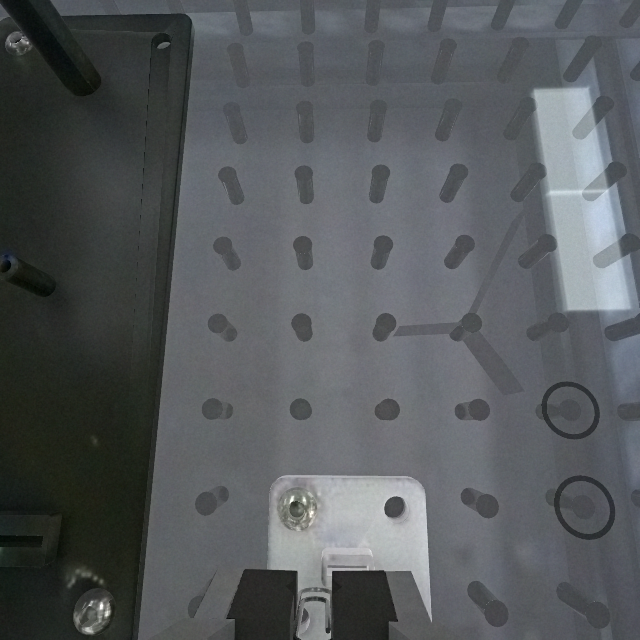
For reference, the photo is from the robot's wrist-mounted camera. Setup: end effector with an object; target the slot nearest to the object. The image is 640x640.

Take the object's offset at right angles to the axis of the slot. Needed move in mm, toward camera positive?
2.5 mm
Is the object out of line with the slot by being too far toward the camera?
No
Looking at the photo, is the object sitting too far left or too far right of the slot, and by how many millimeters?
Too far left, 7.3 mm
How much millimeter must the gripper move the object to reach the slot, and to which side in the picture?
7.3 mm to the right
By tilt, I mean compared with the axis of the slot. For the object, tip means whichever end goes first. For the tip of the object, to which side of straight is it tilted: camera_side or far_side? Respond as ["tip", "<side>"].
["tip", "far_side"]
